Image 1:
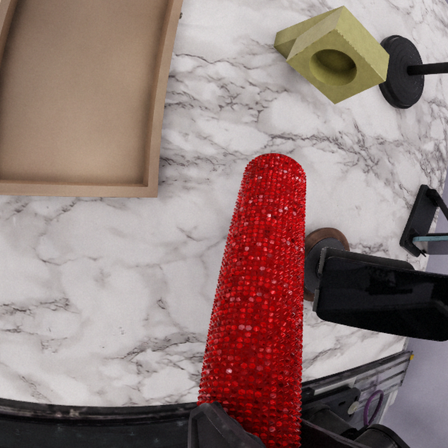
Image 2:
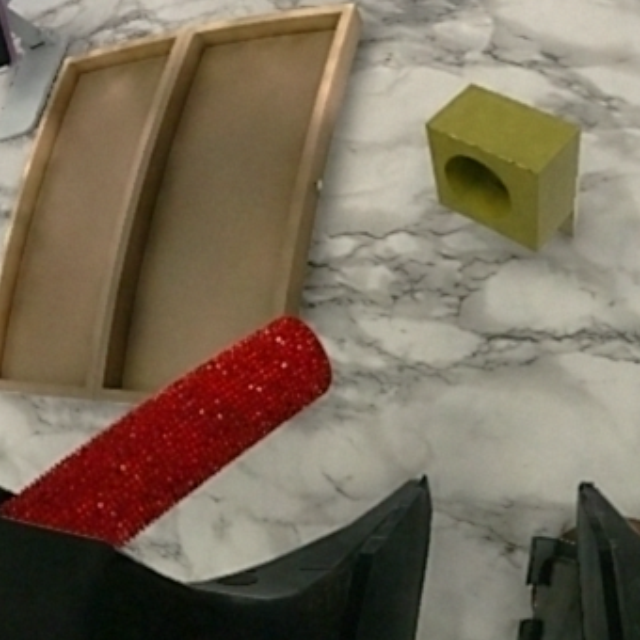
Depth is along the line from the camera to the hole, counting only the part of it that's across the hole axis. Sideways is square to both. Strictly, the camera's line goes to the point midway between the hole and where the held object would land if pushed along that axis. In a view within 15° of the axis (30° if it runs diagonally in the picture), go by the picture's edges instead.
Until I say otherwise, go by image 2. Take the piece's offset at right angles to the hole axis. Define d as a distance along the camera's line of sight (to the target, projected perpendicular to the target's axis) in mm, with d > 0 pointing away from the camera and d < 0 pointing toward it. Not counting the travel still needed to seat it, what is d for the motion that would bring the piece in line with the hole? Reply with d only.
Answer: -11.6
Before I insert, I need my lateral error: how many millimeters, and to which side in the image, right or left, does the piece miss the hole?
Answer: 8.9 mm, left
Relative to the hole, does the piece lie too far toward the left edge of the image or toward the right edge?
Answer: It lies too far toward the left edge.
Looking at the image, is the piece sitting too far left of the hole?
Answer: Yes
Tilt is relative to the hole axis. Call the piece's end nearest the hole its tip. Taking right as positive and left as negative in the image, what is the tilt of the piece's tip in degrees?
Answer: 16.1°
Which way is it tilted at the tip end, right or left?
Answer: right
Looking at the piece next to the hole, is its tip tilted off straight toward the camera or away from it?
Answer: Its tip is tilted off away from the camera.
